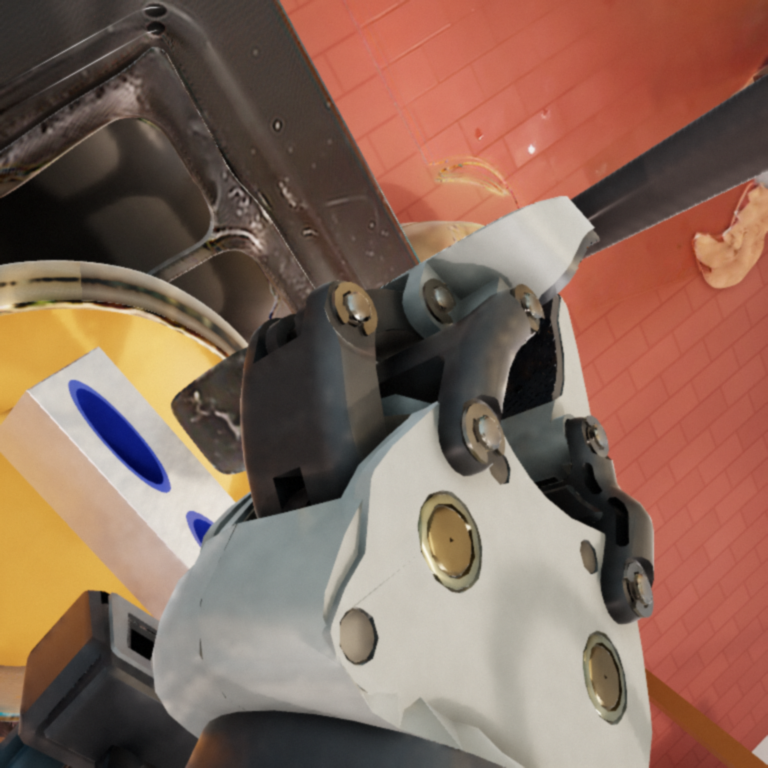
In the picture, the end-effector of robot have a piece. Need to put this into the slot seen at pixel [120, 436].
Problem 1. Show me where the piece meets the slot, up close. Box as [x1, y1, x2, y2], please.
[30, 340, 340, 650]
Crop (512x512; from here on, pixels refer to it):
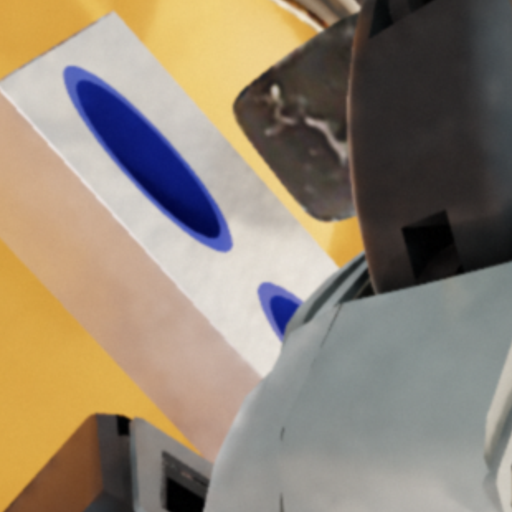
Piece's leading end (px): x=270, y=168
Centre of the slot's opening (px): x=149, y=160
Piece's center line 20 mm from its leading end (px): x=323, y=139
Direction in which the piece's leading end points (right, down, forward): [-0.74, 0.37, 0.56]
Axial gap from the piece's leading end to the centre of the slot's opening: 5 mm
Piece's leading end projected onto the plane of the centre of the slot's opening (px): x=261, y=175
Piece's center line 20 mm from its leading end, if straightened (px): x=311, y=138
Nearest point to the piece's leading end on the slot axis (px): x=157, y=152
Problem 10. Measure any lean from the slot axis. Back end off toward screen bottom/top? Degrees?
Toward screen top, 3°
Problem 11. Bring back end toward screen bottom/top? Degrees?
Toward screen bottom, 3°
